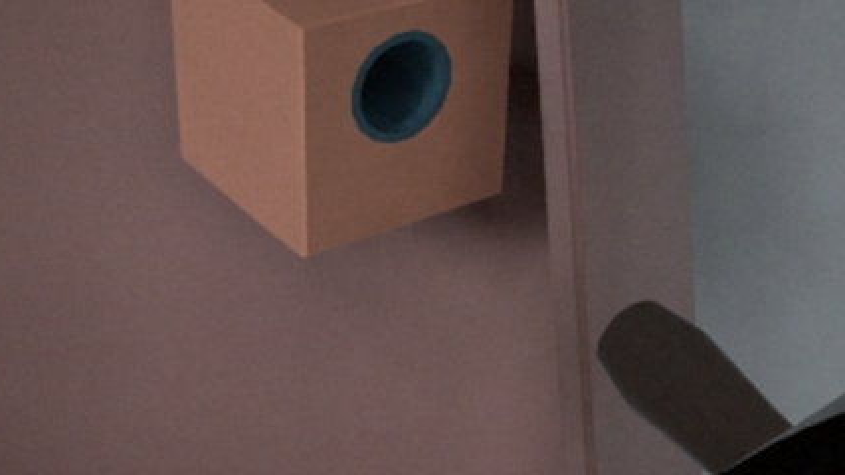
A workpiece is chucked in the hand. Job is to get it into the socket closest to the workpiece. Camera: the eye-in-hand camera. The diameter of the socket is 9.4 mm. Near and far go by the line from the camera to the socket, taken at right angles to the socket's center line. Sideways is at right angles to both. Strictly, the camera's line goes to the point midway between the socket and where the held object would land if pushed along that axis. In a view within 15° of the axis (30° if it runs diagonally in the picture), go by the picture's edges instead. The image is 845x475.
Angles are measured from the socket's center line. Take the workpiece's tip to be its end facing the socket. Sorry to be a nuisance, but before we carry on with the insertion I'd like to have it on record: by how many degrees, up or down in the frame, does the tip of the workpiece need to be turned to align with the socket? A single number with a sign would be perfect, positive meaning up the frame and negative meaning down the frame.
-6°
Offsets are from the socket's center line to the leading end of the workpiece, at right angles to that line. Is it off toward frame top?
No
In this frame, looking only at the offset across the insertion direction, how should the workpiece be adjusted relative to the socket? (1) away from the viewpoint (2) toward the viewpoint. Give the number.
1
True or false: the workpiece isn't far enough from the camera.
True
